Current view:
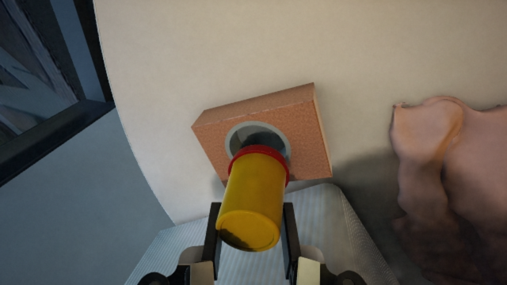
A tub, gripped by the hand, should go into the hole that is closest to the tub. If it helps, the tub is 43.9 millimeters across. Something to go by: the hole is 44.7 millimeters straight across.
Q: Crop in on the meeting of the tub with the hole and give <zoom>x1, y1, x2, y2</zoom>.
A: <zoom>190, 100, 360, 270</zoom>
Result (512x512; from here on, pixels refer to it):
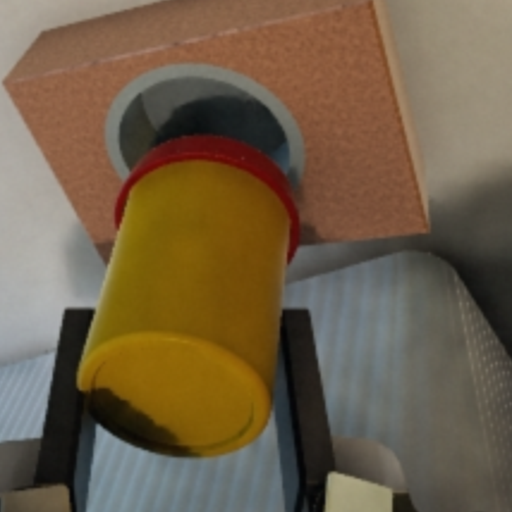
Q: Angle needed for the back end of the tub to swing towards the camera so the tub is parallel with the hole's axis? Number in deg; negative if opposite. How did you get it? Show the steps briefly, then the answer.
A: Leading end at (210,203)
50 mm back along its center line: (177,371)
If it were straight, that would be at (161,375)
The difference has a component of 7.5 px nearer to the camera
At about 3.07 px/mm, that's 7.5 / 3.07 = 2.4 mm
Its back end leans asin(2.4 / 50) = 3° that way, so its leading end points further from the camera
Final answer: -3
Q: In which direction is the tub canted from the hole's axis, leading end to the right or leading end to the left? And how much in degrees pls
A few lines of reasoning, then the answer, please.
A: Leading end at (210,203)
50 mm back along its center line: (177,371)
If it were straight, that would be at (161,375)
The difference has a component of 14.7 px to the right
At about 5.27 px/mm, that's 14.7 / 5.27 = 2.8 mm
Its back end leans asin(2.8 / 50) = 3° that way, so its leading end points to the left
Final answer: 3° left
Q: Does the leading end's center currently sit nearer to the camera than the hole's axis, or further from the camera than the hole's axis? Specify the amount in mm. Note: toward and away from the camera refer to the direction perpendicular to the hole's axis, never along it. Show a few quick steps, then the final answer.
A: Leading end at (210,203), hole at (202,151)
Gap along the axis ≈ 13.2 mm
Pushed straight in, it lands at (220,170)
Its miss has a component of 13.1 px further from the camera
Scale that way ≈ 2.97 px/mm
Offset = 13.1 / 2.97 = 4.4 mm
Final answer: 4.4 mm further
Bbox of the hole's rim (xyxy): [118, 76, 289, 216]
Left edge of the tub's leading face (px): (127,181)
